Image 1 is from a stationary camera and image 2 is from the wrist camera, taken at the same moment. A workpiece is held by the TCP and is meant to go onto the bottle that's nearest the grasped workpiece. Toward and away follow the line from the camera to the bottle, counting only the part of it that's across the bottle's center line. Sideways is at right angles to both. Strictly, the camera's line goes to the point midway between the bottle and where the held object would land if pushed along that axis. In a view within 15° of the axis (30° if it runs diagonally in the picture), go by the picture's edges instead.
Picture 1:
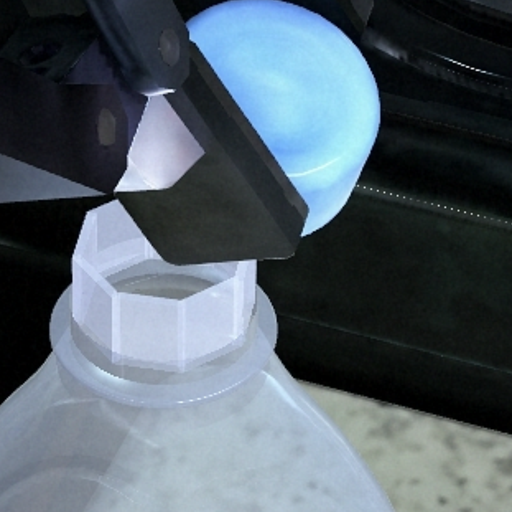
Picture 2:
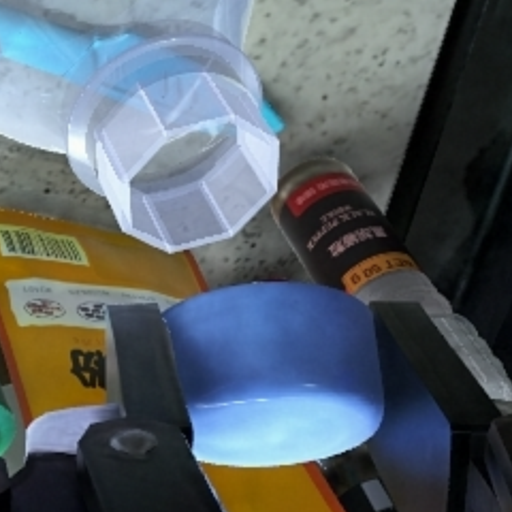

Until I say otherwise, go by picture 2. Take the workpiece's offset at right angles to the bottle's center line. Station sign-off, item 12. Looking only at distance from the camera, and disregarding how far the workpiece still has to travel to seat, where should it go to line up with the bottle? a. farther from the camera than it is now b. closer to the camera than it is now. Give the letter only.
b

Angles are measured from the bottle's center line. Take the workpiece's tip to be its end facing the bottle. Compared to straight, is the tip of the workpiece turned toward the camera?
Yes

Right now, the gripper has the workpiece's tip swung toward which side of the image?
Right

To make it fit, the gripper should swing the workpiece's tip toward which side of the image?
Left
